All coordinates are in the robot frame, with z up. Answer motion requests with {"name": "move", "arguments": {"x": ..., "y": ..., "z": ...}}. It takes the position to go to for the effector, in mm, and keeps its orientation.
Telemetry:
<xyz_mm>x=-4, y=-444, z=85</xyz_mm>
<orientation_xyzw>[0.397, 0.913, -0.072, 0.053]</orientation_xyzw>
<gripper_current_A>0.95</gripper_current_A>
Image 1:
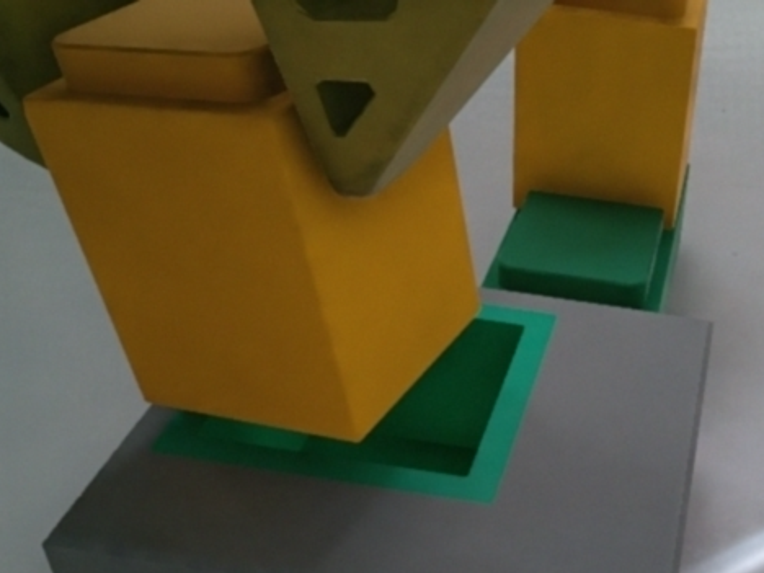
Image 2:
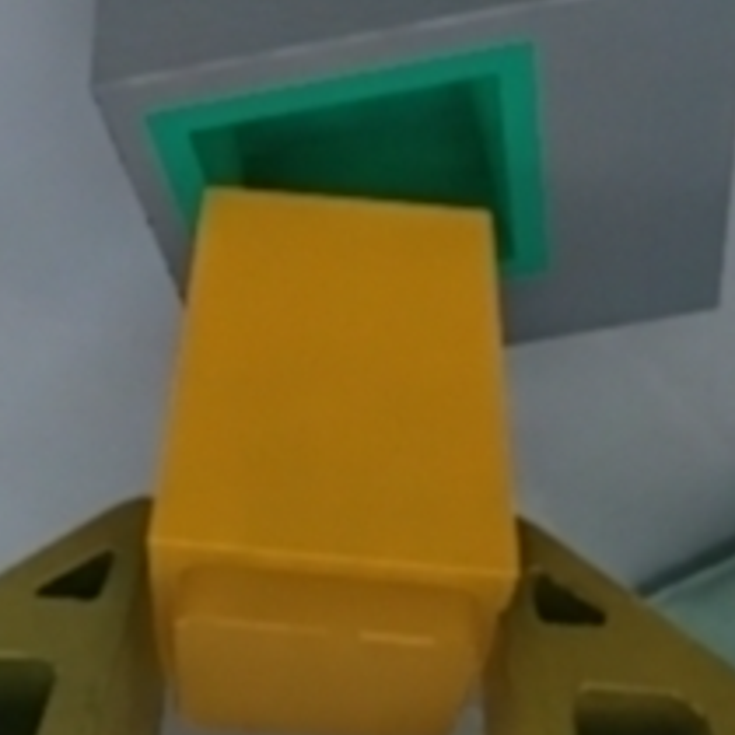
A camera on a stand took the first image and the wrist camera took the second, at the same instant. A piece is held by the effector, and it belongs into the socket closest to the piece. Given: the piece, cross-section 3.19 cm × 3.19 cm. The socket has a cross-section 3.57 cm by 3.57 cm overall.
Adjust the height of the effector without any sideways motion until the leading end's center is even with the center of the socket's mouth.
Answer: {"name": "move", "arguments": {"x": -4, "y": -444, "z": 78}}

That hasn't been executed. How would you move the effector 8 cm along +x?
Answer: {"name": "move", "arguments": {"x": 76, "y": -444, "z": 85}}
